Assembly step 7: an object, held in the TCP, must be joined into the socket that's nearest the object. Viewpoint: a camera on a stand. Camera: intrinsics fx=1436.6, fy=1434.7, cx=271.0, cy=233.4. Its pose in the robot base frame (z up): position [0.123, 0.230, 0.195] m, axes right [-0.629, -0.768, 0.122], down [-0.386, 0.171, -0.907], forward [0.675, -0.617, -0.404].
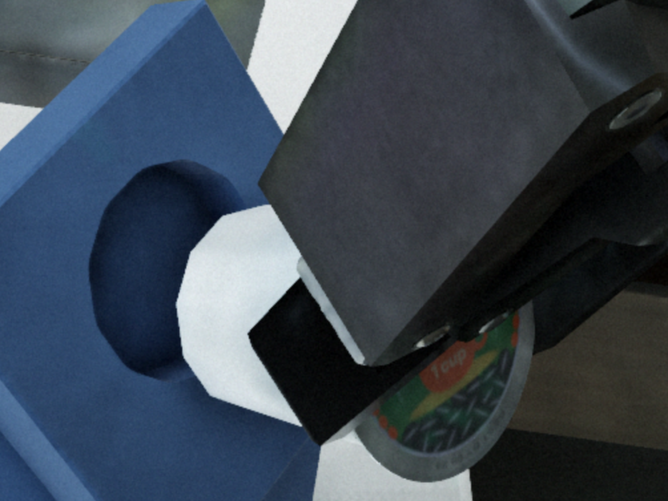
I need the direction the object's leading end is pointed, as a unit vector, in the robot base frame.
[0.93, 0.08, -0.35]

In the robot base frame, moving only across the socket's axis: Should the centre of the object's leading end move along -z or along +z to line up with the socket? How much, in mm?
+z, 9.0 mm

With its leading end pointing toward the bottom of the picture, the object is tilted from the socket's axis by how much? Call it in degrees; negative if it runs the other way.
0

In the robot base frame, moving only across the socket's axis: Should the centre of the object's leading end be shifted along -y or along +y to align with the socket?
+y

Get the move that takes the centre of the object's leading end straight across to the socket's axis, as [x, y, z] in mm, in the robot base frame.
[2.3, 13.7, 9.0]

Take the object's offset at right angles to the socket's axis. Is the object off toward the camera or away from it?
away

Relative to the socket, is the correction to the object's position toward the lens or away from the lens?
Toward the lens
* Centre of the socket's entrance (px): (179, 271)
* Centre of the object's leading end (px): (251, 306)
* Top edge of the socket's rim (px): (190, 159)
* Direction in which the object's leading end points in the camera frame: [-0.69, -0.03, 0.72]
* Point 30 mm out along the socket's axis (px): (296, 281)
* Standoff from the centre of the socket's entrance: 2.6 mm
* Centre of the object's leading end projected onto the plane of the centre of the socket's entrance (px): (241, 305)
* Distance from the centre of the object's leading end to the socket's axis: 16.5 mm
